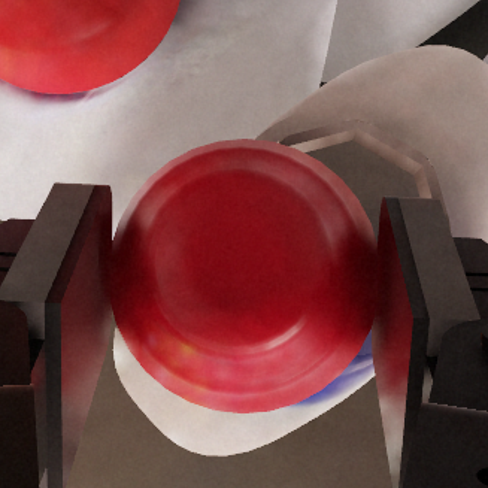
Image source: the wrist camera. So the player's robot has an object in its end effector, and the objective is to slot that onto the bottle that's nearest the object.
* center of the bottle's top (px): [344, 225]
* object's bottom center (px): [244, 274]
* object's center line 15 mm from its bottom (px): [240, 268]
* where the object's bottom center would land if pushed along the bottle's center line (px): [244, 275]
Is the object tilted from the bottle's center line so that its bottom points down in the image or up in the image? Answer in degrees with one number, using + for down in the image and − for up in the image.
1
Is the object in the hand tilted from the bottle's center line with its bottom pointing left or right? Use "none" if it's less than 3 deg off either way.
none
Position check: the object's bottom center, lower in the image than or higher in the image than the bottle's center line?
lower
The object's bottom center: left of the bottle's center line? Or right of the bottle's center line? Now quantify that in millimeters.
left, 13.1 mm
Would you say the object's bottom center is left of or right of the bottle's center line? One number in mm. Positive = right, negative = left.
-13.1
